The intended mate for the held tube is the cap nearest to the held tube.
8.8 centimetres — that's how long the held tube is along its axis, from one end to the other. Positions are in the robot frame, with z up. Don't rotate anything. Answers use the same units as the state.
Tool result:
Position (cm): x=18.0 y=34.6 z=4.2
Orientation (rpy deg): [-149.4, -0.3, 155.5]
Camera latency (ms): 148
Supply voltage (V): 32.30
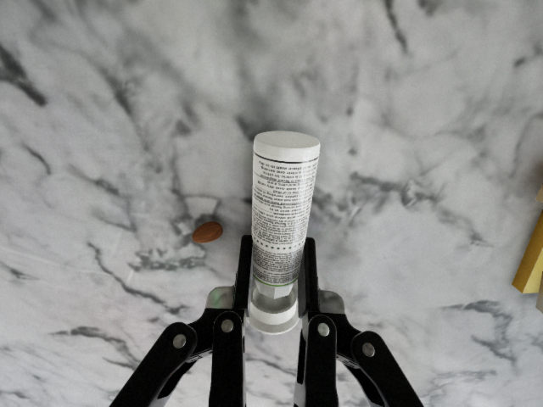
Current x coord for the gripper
18.0 cm
